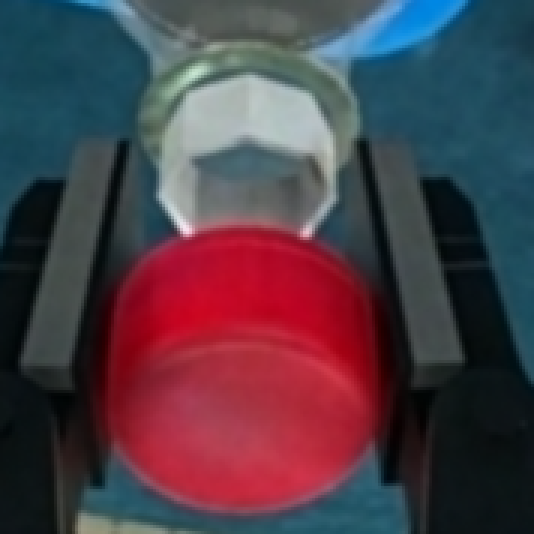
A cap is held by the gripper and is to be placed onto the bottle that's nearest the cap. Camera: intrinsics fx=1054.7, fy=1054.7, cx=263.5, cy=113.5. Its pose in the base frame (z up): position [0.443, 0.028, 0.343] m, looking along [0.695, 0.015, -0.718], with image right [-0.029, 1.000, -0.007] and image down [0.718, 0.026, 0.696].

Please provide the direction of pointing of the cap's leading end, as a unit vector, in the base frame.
[0.22, -0.01, -0.98]
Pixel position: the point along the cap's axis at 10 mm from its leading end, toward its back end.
(243, 389)
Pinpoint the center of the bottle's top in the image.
(247, 197)
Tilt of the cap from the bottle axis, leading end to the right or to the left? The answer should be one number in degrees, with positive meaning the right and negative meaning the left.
-1
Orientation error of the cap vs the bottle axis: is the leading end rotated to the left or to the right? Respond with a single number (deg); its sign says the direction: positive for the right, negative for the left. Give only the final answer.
-1
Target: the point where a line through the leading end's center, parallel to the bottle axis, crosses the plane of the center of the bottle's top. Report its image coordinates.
(247, 163)
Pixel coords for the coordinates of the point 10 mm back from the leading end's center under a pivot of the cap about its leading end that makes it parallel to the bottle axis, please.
(241, 401)
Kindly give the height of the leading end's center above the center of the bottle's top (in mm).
26.6
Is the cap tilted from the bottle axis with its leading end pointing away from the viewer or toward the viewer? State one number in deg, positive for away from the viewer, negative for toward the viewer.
13
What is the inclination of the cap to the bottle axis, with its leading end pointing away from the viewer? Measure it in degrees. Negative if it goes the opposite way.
13
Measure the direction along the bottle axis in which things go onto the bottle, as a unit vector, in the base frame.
[0.00, 0.00, -1.00]
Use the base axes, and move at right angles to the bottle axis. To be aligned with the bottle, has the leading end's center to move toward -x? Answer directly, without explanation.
no
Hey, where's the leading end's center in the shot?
(243, 326)
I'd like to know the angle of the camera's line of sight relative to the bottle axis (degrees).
49
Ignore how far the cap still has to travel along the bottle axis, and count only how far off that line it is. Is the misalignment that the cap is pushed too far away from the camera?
No
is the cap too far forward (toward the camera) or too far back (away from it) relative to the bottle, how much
too far forward, 7.1 mm
